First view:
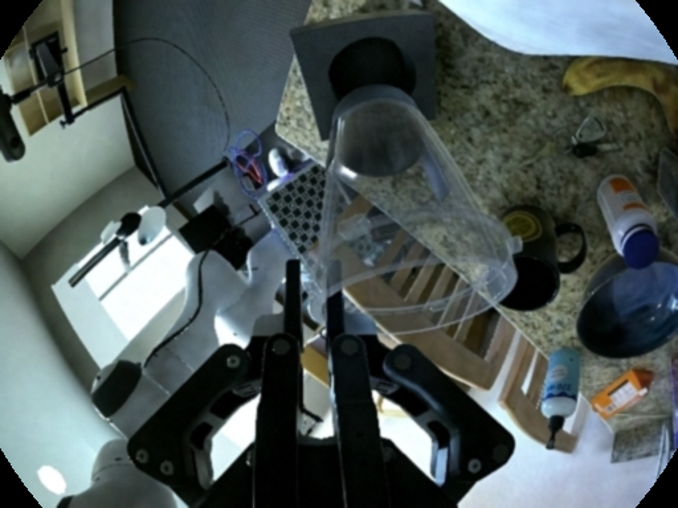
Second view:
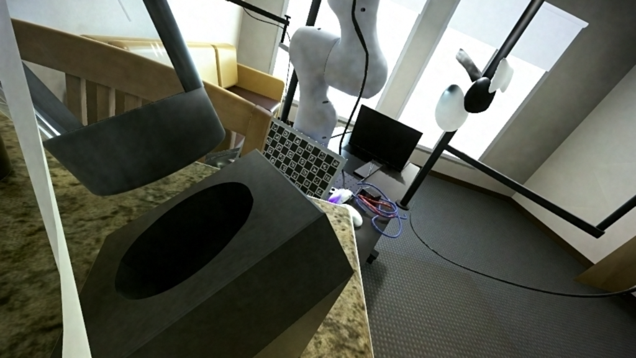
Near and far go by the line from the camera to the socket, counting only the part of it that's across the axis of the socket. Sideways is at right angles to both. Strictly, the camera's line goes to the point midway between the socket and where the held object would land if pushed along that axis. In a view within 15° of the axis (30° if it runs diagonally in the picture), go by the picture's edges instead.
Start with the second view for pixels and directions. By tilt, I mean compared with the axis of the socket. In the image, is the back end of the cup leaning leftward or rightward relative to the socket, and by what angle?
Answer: Rightward, 6.1°

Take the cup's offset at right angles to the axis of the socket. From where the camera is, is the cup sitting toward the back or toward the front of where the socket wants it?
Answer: back

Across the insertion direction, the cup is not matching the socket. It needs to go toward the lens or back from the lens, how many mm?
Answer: Toward the lens, 25.4 mm.

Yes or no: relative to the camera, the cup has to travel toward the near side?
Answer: Yes

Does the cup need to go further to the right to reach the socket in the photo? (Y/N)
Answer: N

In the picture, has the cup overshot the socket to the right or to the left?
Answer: It has overshot to the right.

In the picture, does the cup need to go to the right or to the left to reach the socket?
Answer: It needs to go to the left.
